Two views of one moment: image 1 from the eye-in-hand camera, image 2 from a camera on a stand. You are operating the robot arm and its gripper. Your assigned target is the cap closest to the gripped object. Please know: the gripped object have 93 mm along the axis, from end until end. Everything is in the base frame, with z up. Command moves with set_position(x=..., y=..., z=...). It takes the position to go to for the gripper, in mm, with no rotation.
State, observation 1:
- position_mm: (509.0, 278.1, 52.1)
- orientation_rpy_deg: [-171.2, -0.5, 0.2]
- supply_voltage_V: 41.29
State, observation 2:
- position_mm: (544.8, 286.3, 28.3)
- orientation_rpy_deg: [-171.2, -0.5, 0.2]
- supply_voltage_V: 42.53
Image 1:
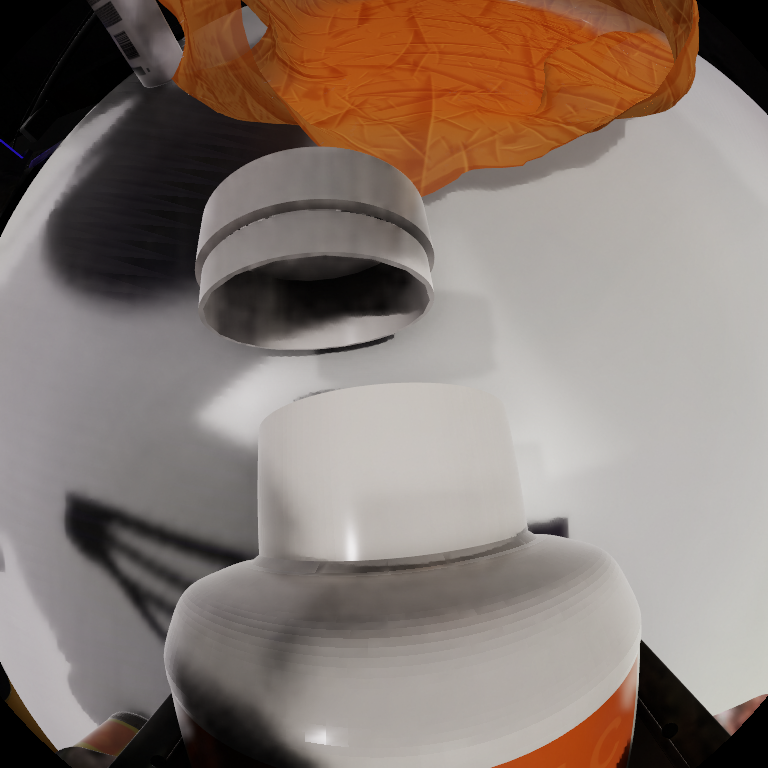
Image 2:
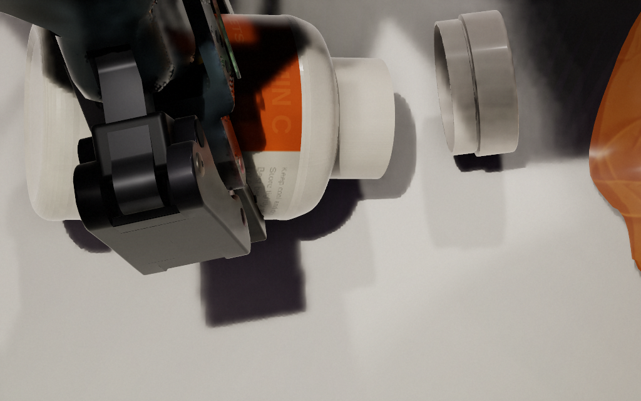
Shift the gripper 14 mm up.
set_position(x=544.8, y=286.3, z=42.3)
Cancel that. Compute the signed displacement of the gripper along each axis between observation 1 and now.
(35.8, 8.2, -23.8)
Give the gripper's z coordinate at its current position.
28.3
